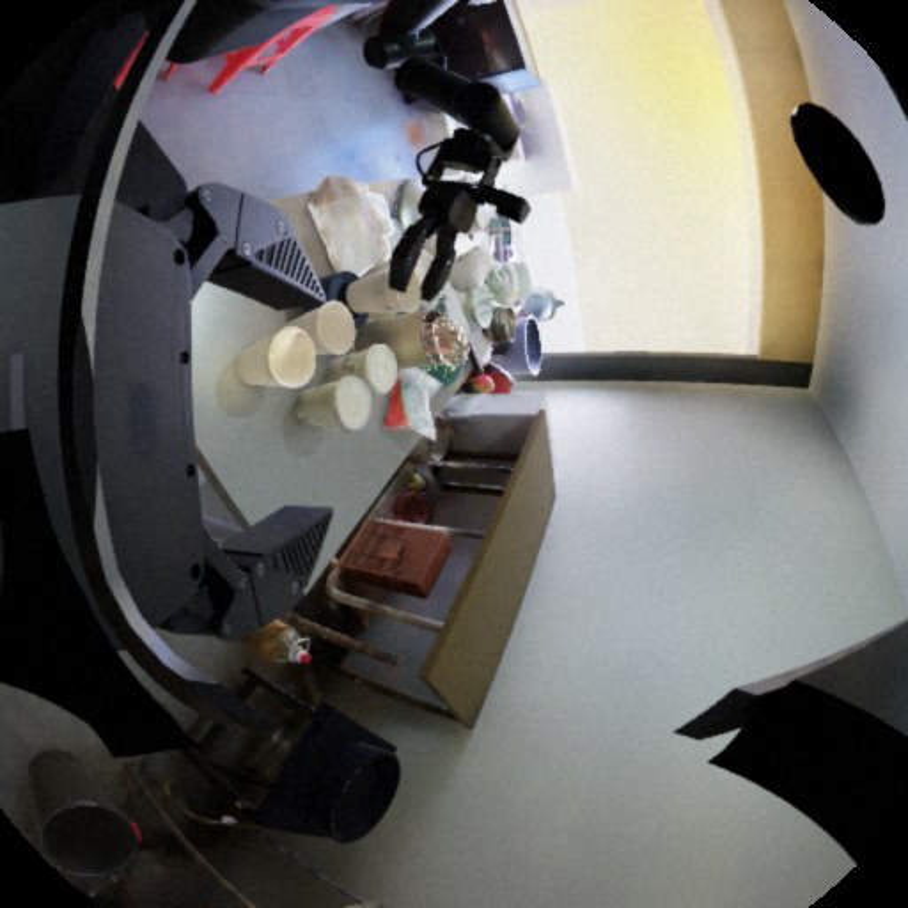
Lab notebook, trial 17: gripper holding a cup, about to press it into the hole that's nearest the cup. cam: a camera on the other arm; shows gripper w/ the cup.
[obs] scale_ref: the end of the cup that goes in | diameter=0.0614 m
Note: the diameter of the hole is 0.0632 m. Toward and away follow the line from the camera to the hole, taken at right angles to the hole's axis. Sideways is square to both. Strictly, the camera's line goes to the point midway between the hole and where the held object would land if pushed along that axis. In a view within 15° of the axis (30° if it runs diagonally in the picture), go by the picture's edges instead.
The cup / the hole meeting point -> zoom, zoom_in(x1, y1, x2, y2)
zoom_in(300, 220, 480, 400)
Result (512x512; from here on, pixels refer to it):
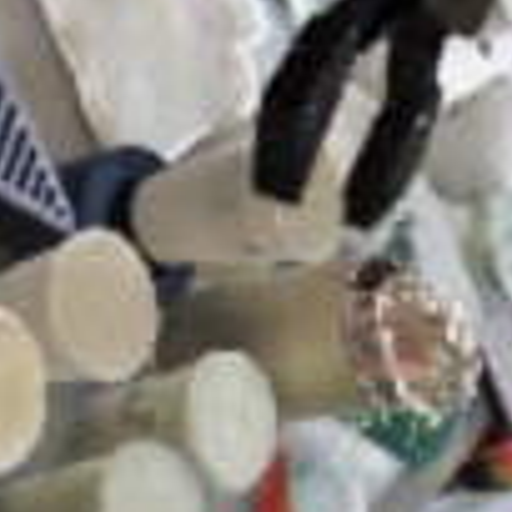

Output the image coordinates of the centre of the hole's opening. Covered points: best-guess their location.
(143, 228)

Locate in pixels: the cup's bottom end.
(159, 219)

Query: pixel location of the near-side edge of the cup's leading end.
(132, 226)

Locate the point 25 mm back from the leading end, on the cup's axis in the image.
(194, 212)

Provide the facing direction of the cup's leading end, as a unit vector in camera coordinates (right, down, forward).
[-0.92, -0.03, 0.39]

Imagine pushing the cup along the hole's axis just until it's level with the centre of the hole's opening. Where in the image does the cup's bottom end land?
(148, 222)

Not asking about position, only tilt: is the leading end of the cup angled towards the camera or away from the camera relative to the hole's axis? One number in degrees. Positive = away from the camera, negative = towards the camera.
-4

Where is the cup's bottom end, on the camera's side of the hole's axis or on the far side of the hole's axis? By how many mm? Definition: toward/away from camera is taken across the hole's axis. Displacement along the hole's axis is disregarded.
Can't tell exactly from this view: probably between 2.0 mm to the far side and 21.0 mm to the far side. A closer look or another angle would help.
